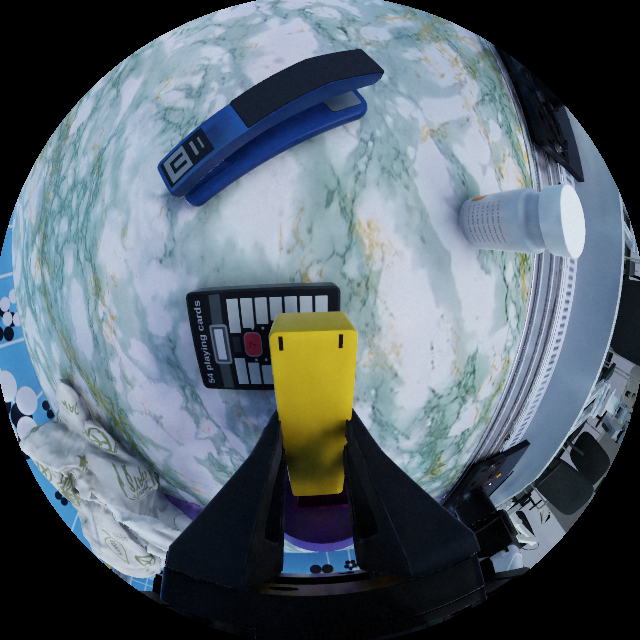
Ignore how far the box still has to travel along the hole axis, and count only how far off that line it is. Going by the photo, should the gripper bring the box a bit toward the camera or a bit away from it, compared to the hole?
A bit toward the camera, 2.9 mm.

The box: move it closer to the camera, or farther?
Closer

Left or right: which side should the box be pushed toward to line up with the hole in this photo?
right

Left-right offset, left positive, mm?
3.7 mm

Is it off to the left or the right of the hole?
left
